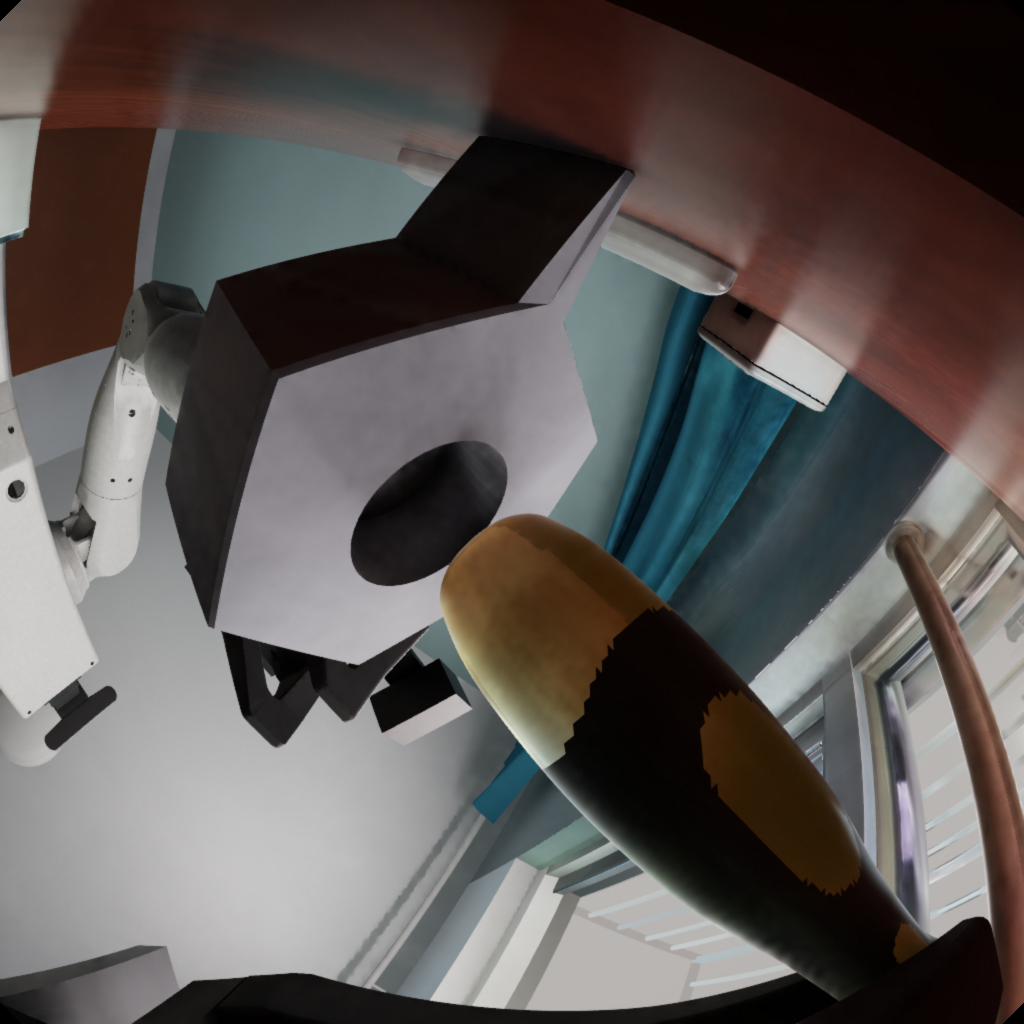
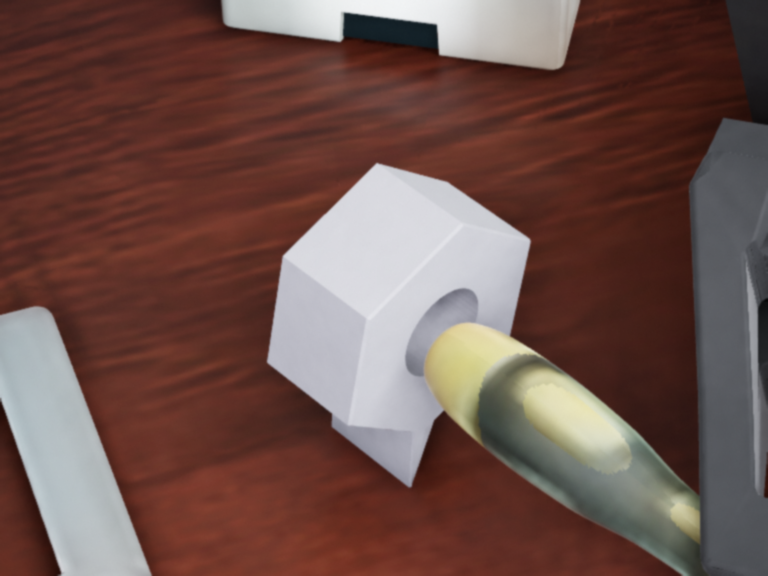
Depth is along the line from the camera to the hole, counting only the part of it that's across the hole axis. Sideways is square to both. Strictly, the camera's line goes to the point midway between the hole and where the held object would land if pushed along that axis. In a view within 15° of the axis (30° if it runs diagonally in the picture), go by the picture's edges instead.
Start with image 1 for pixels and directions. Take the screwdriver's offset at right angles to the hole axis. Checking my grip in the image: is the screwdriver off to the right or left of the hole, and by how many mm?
Right, 1.7 mm

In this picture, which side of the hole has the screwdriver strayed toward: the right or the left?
It has strayed toward the right.

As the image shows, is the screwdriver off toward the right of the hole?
Yes

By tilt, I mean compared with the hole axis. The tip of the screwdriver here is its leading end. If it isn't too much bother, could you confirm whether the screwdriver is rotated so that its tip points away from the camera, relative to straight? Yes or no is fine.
No

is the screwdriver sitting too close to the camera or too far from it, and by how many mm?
too far from the camera, 3.7 mm

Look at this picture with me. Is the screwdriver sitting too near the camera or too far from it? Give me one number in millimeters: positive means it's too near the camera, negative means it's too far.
-3.7 mm
